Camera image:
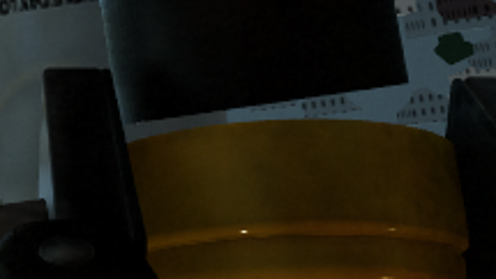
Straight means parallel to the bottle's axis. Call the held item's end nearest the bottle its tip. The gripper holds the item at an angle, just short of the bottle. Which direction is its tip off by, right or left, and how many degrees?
Right, 3.9 degrees
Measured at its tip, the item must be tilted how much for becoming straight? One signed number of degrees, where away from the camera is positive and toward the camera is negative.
-15.1°
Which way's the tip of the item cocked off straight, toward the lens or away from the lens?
Away
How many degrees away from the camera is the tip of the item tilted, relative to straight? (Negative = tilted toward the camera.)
15.1°
